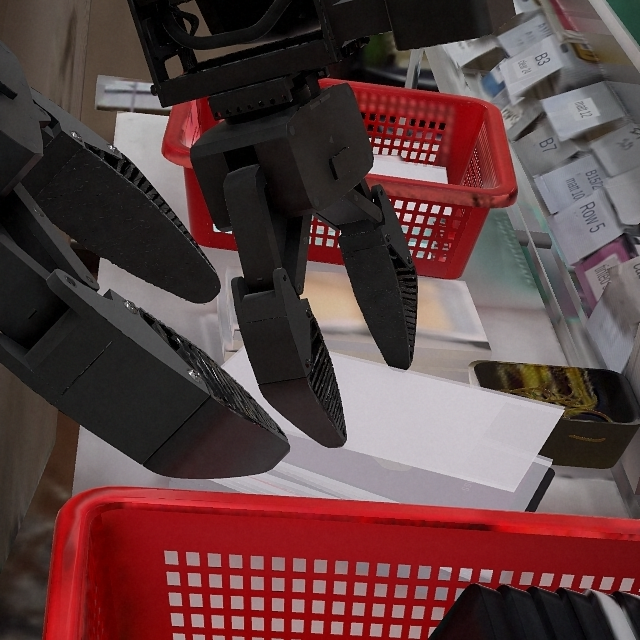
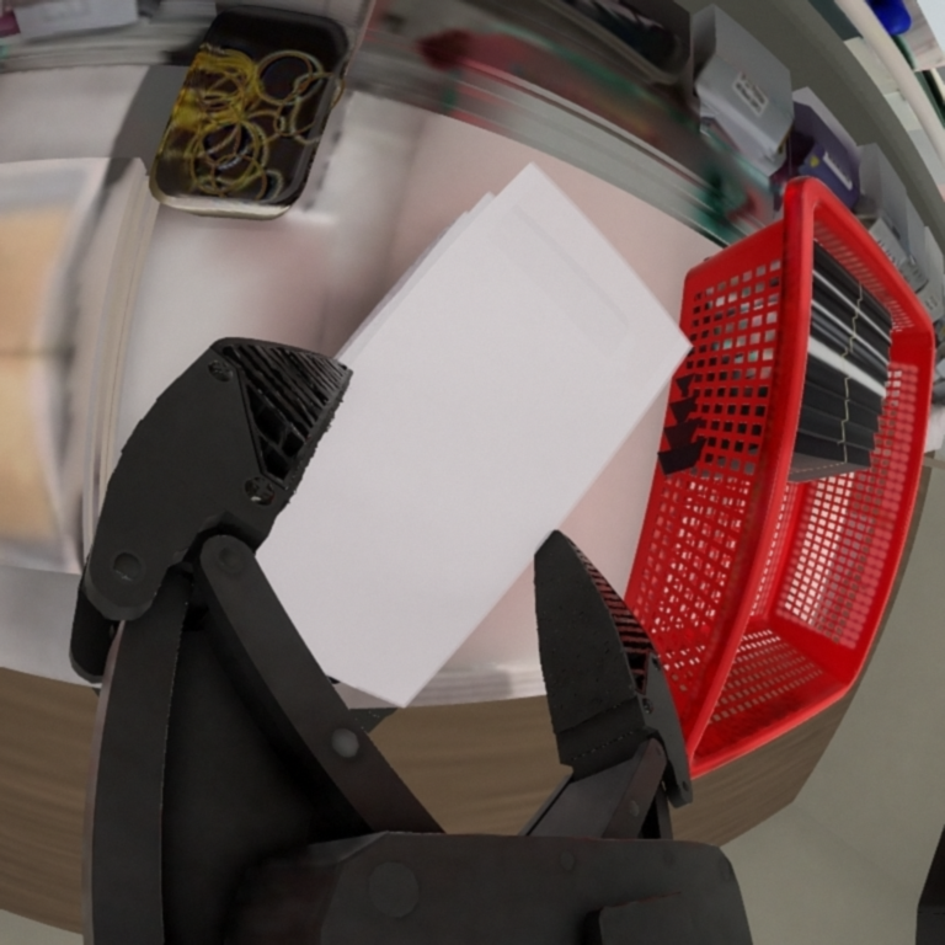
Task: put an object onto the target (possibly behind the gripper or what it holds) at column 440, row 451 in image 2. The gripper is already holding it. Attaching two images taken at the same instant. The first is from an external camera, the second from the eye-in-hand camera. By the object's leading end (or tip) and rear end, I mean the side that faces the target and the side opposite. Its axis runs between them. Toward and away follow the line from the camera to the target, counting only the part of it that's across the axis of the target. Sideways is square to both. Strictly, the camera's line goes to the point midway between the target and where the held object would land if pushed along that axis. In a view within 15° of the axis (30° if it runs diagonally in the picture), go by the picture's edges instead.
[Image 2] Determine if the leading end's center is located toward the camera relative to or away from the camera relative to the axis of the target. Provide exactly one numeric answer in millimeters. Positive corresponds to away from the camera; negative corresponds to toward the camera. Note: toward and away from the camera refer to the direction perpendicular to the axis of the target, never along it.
-1
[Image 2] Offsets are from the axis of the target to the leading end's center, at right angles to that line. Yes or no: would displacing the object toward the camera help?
No
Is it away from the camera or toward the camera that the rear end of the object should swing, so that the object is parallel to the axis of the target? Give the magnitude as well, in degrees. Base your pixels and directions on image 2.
0.6° away
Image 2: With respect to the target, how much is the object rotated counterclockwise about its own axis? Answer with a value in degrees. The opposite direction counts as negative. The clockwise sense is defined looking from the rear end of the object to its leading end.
-1.1
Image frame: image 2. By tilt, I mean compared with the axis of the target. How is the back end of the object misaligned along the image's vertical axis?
Tilted down
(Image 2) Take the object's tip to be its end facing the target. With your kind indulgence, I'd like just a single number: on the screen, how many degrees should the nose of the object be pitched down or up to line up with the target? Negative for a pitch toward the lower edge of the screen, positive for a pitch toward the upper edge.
-5.7°
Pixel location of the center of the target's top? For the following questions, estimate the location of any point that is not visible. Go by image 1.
(368, 445)
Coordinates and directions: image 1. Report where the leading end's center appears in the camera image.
(374, 408)
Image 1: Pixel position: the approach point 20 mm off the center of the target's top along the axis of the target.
(374, 412)
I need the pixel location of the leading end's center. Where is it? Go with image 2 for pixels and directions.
(458, 462)
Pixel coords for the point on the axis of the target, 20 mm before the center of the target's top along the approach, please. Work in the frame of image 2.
(459, 461)
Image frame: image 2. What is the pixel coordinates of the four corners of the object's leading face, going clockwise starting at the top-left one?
(529, 162), (689, 345), (403, 704), (192, 600)
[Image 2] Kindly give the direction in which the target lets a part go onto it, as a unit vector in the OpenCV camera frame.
[-0.36, -0.20, 0.91]
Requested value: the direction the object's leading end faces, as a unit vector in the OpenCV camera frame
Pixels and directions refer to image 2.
[-0.31, -0.28, 0.91]
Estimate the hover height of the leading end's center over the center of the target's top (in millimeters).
21
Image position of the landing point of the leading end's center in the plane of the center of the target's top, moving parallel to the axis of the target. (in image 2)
(437, 451)
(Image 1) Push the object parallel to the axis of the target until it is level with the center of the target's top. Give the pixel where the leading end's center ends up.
(367, 443)
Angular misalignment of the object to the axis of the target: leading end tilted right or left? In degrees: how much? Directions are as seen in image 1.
5.6° right
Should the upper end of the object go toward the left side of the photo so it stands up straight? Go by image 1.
No
